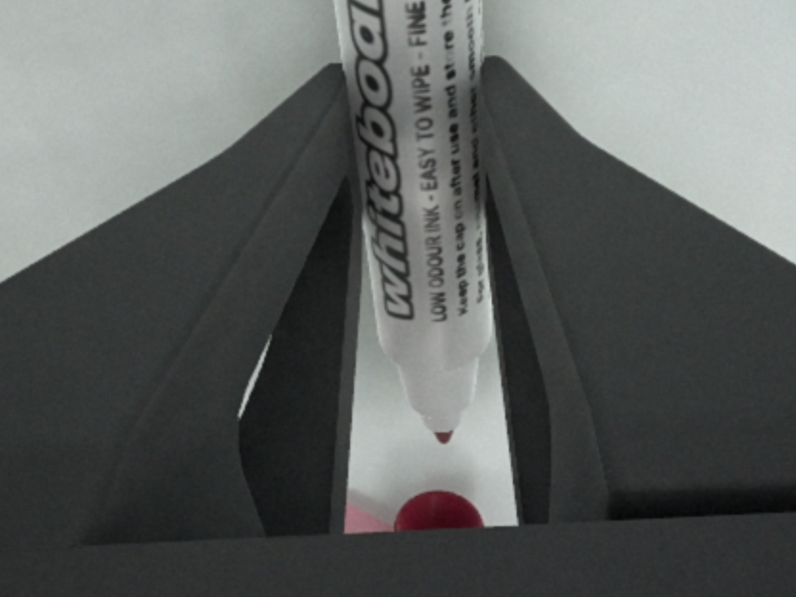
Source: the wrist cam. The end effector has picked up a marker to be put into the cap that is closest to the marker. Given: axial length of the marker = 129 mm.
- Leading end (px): (444, 443)
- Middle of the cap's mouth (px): (439, 528)
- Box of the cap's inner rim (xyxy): [399, 494, 479, 565]
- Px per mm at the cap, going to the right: 5.9
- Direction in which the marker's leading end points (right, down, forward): [0.04, 0.81, 0.58]
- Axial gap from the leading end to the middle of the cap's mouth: 19.7 mm
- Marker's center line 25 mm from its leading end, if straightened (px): (453, 329)
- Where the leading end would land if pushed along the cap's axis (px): (438, 517)
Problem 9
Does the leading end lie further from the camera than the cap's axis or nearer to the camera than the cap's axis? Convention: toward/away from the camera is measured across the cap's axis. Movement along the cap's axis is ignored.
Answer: Further
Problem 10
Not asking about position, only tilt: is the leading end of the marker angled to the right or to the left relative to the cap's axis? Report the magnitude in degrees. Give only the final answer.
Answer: Right, 6 deg
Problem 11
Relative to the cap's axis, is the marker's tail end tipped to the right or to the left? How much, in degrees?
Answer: Left, 6 deg
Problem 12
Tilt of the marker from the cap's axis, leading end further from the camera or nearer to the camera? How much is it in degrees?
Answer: Further, 1 deg
